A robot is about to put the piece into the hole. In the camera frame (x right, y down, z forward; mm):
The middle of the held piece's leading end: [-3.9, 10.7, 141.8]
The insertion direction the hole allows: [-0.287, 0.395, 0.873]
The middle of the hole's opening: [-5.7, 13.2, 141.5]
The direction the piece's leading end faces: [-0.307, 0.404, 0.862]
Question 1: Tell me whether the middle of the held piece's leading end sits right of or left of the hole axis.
right
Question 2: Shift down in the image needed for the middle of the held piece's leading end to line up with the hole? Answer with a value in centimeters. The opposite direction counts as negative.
0.2
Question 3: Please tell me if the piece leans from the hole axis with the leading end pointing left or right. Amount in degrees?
left, 1.2°
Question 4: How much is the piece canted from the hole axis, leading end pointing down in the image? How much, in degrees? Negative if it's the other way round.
0.7
